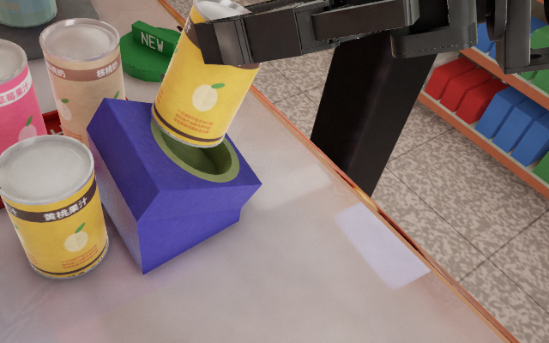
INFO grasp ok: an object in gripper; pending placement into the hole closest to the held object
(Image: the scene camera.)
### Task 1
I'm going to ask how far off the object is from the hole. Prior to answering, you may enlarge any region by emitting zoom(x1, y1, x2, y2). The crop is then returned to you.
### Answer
zoom(80, 20, 270, 210)
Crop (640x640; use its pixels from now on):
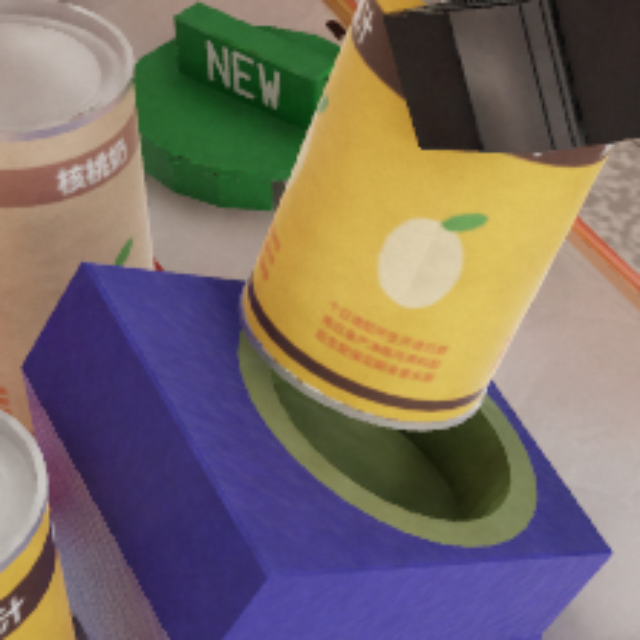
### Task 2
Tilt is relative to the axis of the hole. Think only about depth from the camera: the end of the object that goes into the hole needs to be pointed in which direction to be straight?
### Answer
Toward the camera
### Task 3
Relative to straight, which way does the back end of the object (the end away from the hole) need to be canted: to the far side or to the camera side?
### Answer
Far side
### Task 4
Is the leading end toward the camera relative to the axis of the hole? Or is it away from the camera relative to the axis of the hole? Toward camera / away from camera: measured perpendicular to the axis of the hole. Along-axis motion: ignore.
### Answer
away
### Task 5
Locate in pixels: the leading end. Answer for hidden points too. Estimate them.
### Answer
[365, 344]
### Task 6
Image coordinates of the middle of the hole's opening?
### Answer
[395, 417]
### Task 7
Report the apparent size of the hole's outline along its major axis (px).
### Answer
279
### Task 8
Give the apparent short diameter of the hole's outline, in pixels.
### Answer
141
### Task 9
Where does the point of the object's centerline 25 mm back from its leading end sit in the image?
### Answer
[404, 259]
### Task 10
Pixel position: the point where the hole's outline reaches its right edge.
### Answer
[507, 498]
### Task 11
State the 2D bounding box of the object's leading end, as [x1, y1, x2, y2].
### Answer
[239, 265, 484, 430]
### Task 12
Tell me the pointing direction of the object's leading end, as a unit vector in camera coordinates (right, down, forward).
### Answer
[-0.45, 0.72, 0.52]
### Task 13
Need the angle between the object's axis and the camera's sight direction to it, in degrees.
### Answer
59
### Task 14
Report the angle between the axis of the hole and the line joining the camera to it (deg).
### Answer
59
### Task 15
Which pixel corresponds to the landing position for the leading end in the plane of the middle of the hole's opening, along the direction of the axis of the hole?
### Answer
[352, 362]
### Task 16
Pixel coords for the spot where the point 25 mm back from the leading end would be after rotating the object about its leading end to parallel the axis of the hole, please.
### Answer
[420, 267]
